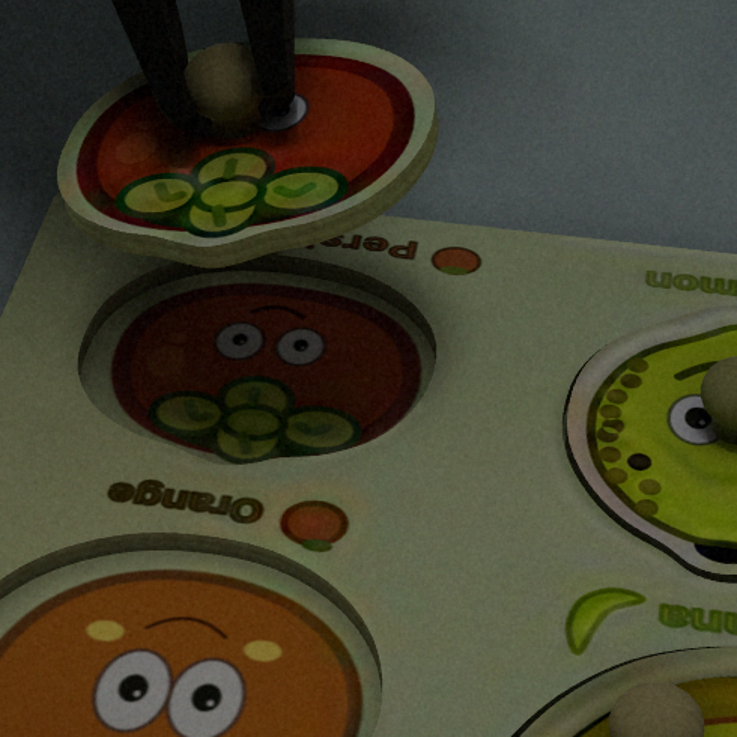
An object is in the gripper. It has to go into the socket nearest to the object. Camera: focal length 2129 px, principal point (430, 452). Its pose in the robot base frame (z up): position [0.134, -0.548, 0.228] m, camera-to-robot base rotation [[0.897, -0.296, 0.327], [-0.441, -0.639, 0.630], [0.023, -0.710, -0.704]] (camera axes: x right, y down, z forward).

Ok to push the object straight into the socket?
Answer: Not yet. Swing the object's back end 11° right, pivoting on its bottom. Move the object 2 mm away from the camera. Then push it straight in.
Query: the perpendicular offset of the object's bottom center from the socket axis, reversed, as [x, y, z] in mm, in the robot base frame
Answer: [0.5, 2.0, 0.0]
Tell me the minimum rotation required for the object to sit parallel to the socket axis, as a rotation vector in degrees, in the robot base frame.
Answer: [5, 9, 0]
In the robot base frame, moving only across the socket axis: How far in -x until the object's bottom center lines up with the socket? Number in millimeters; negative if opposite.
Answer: -1
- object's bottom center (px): (250, 156)
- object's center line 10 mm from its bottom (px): (234, 98)
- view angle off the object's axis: 55°
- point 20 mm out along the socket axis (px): (253, 250)
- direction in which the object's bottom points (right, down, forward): [0.16, 0.70, 0.69]
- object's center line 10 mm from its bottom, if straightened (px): (248, 98)
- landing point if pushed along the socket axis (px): (260, 360)
